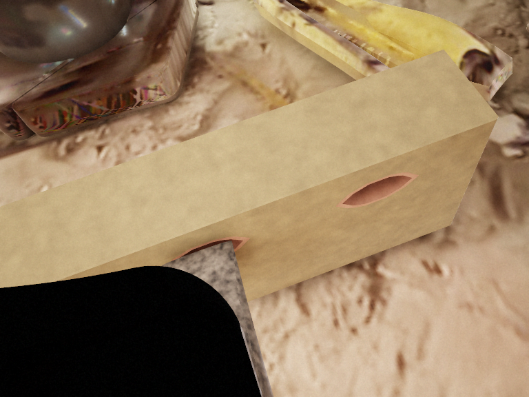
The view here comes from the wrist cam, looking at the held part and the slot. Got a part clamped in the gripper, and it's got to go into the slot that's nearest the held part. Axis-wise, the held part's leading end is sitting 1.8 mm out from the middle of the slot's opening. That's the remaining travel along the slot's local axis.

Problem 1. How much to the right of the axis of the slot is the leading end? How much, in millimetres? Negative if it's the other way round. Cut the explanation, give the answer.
-3.3
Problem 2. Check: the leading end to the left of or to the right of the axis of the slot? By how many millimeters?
Left, 3.3 mm
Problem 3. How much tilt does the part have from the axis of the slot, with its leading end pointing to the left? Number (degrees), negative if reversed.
-1
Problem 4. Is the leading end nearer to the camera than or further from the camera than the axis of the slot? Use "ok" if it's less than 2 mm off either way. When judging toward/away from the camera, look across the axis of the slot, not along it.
Nearer
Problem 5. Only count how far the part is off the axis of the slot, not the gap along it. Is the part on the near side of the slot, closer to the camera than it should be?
Yes
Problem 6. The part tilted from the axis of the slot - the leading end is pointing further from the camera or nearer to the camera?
Further
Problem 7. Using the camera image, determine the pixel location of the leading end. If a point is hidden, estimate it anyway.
(196, 253)
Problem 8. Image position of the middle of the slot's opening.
(207, 253)
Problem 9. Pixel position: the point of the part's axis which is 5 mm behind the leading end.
(200, 266)
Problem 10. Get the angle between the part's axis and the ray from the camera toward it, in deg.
60 degrees
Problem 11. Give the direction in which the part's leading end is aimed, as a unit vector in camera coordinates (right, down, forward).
[-0.31, -0.78, 0.55]
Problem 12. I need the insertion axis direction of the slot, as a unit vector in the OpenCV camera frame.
[-0.32, -0.79, 0.52]
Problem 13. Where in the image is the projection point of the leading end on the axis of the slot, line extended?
(208, 258)
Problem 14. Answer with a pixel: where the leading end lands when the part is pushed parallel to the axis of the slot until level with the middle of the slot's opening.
(194, 248)
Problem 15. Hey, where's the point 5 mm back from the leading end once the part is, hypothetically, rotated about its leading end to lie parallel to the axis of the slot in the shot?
(200, 266)
